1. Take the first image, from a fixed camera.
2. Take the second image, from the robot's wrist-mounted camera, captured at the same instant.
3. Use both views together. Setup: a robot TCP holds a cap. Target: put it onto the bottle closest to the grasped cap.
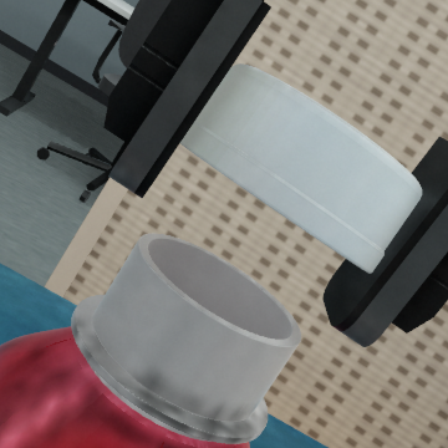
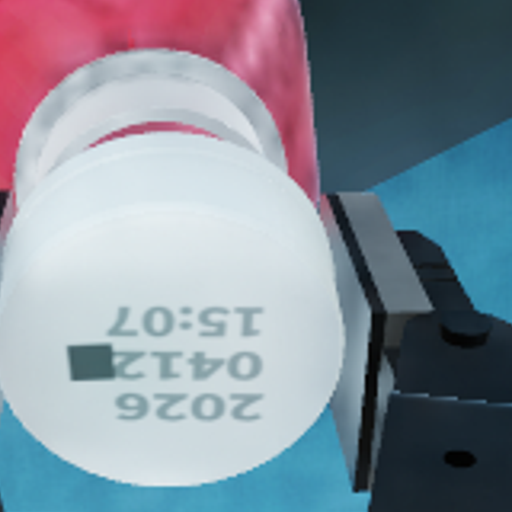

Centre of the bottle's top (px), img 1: (221, 285)
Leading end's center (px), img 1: (273, 207)
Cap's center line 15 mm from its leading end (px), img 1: (322, 136)
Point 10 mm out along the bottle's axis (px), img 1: (251, 239)
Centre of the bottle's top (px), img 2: (159, 227)
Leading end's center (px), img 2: (167, 278)
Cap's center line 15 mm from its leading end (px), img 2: (168, 352)
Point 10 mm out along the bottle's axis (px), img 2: (163, 257)
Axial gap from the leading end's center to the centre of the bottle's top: 17 mm
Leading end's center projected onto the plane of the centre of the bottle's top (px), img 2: (158, 224)
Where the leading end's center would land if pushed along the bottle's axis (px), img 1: (222, 286)
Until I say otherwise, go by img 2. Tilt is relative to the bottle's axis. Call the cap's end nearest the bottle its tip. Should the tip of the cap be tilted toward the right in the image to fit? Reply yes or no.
no
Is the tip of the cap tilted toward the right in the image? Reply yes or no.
yes
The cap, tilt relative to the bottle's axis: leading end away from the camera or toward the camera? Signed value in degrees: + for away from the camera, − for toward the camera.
-8
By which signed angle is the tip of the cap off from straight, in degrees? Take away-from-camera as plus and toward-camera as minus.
-8°
